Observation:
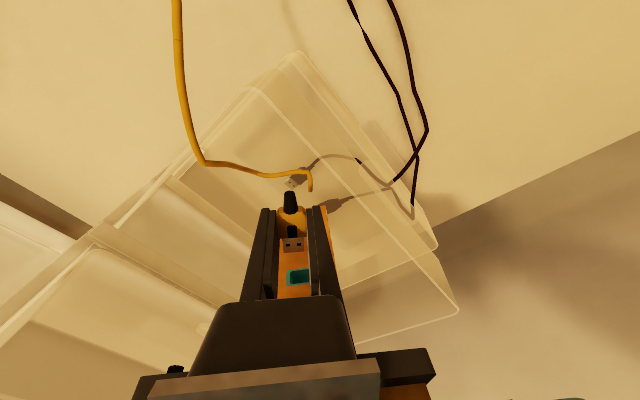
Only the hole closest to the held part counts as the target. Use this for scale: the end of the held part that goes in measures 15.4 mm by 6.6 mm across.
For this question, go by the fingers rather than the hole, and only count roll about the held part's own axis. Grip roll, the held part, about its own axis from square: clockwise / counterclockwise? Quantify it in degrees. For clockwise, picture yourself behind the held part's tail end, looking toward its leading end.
Counterclockwise, 0.8°

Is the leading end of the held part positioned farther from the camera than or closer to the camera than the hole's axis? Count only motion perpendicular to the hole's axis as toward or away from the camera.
Farther

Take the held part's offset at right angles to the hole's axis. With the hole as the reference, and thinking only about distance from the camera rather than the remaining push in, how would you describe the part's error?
Further from the camera than the target

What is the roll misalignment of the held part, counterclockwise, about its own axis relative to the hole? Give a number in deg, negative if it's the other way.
+1.5

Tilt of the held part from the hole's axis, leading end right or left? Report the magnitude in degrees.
Left, 6.4°

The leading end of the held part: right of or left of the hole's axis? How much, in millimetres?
Left, 3 mm

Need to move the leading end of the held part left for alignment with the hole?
No

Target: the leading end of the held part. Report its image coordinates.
(294, 249)

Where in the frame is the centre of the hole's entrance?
(304, 275)

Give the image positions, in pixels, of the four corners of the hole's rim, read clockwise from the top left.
(289, 271), (319, 267), (320, 280), (289, 284)

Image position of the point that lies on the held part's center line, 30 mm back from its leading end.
(290, 208)

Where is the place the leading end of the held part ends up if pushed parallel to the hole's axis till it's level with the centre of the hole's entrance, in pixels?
(298, 267)
